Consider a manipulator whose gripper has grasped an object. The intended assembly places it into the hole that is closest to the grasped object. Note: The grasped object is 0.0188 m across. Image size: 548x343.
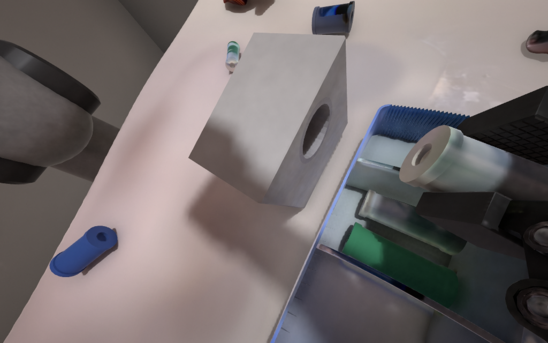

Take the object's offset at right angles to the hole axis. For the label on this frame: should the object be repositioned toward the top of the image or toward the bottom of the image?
Bottom
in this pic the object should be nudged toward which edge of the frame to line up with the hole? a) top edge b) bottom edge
b
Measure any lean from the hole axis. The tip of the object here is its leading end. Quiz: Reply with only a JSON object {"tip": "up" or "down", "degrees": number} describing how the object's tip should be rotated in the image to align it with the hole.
{"tip": "down", "degrees": 7}
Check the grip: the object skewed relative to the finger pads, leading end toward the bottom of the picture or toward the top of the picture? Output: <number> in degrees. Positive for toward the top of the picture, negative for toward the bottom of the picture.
0
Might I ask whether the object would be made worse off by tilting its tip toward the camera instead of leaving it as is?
Yes
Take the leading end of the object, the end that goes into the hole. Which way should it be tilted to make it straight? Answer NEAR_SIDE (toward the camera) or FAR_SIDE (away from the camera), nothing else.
FAR_SIDE
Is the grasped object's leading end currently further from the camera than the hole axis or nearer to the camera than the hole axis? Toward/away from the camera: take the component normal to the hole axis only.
Nearer
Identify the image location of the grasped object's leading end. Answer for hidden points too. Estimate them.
(421, 154)
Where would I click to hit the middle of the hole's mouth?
(316, 132)
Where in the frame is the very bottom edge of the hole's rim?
(307, 158)
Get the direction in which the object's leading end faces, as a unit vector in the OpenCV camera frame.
[-0.85, -0.47, 0.23]
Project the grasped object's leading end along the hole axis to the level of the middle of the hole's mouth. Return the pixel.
(316, 123)
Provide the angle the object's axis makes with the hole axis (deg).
14 degrees
